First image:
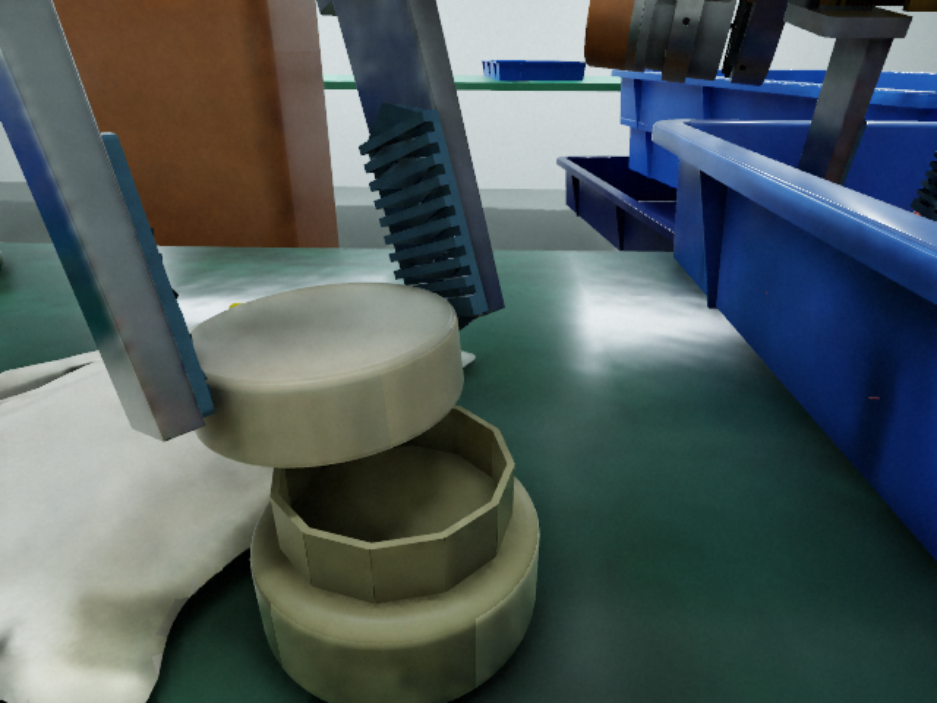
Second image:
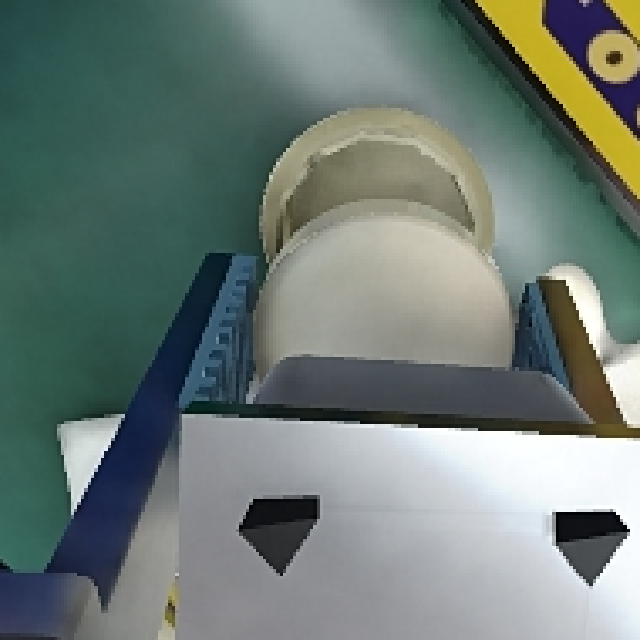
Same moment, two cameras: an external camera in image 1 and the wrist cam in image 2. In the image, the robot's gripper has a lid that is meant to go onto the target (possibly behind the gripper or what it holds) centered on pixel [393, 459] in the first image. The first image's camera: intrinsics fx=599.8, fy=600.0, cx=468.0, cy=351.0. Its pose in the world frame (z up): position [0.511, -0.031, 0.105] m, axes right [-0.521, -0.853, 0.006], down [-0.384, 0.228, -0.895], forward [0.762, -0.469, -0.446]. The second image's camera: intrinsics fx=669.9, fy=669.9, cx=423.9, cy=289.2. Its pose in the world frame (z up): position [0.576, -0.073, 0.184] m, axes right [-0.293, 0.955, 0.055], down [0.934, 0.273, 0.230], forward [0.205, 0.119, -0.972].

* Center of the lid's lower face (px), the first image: (334, 394)
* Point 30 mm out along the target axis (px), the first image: (385, 315)
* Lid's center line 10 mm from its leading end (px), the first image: (326, 348)
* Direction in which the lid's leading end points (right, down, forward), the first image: [0.06, 0.91, 0.41]
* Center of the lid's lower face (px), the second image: (384, 317)
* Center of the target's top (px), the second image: (378, 237)
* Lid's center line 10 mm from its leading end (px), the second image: (384, 334)
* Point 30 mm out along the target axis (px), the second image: (377, 263)
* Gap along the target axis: 8.7 mm
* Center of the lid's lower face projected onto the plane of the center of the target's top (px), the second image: (384, 307)
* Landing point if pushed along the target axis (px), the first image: (338, 430)

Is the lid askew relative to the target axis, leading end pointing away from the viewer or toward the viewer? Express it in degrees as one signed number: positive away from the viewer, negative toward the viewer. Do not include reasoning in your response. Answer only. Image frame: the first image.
-3

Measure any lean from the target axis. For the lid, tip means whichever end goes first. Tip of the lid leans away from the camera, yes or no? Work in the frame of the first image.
No

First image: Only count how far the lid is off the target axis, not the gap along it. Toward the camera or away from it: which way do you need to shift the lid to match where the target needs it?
Toward

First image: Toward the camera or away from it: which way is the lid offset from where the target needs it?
Away

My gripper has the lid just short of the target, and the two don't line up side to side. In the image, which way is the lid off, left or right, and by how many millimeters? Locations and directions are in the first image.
Left, 10.4 mm

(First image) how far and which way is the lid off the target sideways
10.4 mm left

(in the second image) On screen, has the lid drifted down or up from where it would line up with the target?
Down

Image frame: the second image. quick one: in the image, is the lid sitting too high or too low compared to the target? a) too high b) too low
b

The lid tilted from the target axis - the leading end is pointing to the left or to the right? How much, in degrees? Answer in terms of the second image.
1 degree left

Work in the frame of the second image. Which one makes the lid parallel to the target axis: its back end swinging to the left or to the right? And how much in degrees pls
1 degree left
